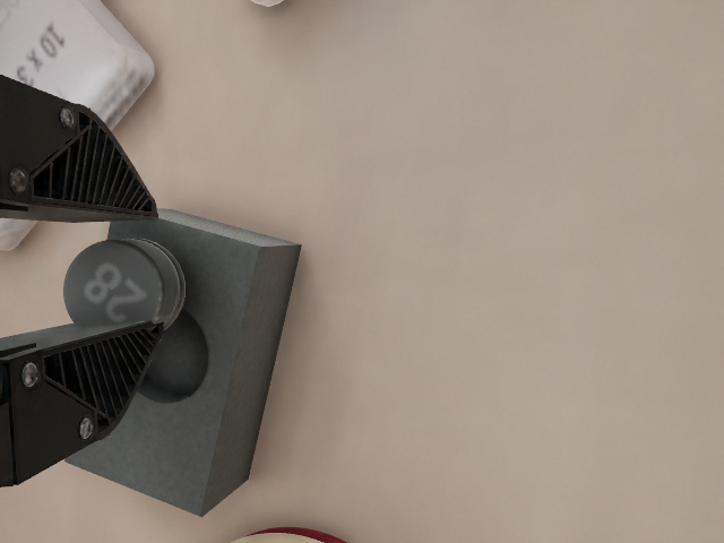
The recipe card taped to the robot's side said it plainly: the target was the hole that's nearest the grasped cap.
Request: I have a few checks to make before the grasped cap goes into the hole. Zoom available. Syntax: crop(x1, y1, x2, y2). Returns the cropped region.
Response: crop(0, 100, 380, 480)
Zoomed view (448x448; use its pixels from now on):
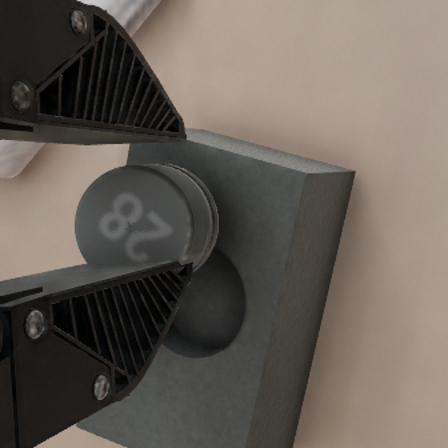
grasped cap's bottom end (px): [161, 222]
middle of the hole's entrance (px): [192, 299]
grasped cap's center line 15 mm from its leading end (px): [135, 226]
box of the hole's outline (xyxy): [140, 239, 245, 358]
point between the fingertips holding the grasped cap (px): [145, 223]
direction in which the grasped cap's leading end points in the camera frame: [0.07, -0.03, 1.00]
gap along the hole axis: 9 mm
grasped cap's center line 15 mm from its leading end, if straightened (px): [123, 227]
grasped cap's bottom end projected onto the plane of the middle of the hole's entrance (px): [180, 220]
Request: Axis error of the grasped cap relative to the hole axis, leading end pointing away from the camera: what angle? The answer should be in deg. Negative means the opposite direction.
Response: 12
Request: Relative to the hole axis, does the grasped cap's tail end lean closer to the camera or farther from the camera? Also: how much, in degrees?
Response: closer, 12 degrees
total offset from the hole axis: 22 mm
